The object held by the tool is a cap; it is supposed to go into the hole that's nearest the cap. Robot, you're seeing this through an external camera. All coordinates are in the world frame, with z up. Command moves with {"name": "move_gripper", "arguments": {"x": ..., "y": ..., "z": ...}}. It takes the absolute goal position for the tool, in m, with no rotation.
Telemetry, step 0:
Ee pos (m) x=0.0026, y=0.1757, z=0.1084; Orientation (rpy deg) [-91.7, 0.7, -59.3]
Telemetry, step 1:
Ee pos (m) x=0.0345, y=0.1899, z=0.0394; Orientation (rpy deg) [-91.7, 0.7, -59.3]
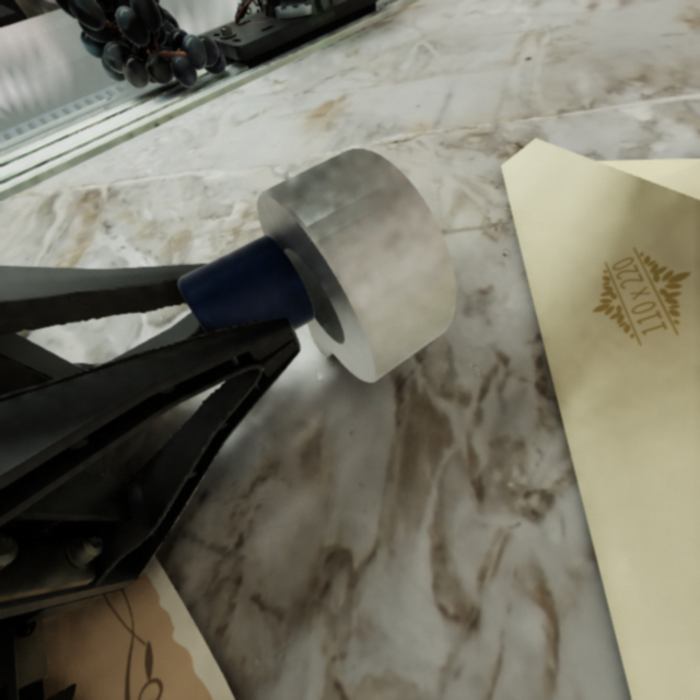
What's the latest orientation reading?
[-91.7, 0.7, -59.3]
